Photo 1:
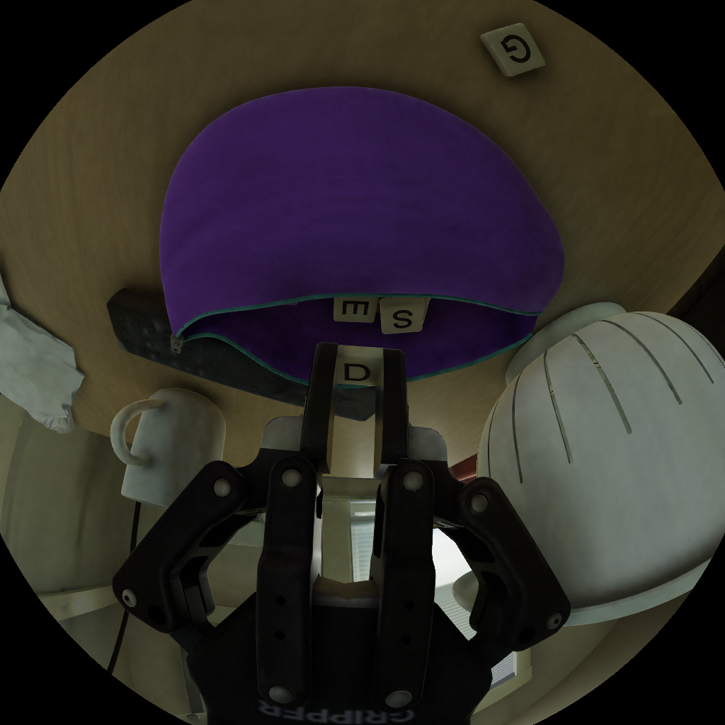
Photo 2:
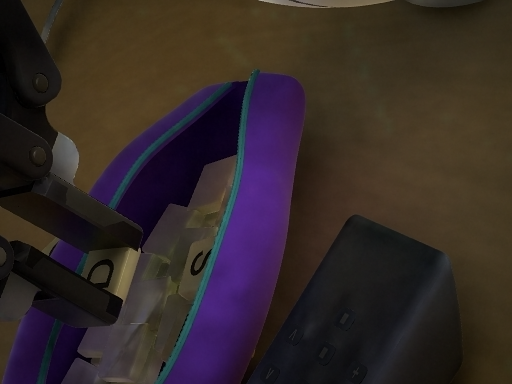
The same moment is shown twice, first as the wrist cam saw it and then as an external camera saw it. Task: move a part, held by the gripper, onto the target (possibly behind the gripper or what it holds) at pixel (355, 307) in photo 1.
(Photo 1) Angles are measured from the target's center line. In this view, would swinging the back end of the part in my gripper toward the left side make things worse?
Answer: Yes
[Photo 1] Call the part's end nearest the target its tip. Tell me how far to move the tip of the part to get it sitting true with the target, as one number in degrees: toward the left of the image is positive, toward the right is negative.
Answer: 4.9°
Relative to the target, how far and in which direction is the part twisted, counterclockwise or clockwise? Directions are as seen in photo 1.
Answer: It's twisted 2.3° counterclockwise.
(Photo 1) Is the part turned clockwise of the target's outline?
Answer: No.
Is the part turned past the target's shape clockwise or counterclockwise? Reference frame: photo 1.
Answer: counterclockwise
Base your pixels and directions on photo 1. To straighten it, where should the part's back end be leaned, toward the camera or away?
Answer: It should be leaned toward the camera.
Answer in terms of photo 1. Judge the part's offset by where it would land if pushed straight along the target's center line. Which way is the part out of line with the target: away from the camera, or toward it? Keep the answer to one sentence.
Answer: It is out of line toward the camera.
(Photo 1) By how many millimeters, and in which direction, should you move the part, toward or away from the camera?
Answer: 1.6 mm away from the camera
